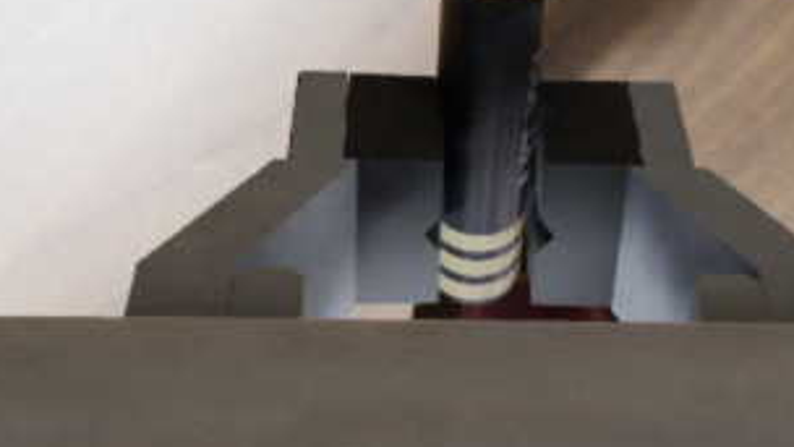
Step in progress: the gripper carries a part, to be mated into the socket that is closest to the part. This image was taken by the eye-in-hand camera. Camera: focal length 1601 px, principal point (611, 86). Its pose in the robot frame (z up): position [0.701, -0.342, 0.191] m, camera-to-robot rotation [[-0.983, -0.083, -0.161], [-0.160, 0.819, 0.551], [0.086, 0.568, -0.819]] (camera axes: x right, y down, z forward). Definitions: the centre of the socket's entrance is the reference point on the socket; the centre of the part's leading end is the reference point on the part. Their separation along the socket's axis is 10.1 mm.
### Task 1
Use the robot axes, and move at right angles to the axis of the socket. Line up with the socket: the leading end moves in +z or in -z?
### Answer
-z

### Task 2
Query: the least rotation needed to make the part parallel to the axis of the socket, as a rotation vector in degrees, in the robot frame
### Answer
[10, 0, -4]

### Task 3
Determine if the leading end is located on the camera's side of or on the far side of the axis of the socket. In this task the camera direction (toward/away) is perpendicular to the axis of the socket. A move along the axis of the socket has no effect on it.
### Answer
Camera's side

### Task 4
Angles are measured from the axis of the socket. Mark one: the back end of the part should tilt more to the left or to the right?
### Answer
right

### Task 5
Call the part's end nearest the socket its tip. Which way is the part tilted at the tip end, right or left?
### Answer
Right

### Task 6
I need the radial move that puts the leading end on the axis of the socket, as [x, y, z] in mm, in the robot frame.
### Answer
[-8.8, 0.0, -3.5]

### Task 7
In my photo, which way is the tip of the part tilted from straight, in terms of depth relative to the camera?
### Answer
Away from the camera

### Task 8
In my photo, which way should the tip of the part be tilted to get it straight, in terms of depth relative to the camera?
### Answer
Toward the camera

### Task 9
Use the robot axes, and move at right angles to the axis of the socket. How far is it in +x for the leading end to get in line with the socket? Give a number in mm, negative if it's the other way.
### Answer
-8.8

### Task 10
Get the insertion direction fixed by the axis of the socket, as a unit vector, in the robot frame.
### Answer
[0.00, 1.00, 0.00]
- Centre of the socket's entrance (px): (535, 324)
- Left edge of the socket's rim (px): (473, 314)
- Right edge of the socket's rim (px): (597, 334)
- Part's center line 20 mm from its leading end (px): (481, 153)
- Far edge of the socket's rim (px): (541, 283)
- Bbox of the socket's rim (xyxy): [473, 282, 597, 369]
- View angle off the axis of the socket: 48°
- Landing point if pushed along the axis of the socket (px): (462, 341)
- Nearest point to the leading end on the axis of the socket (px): (547, 259)
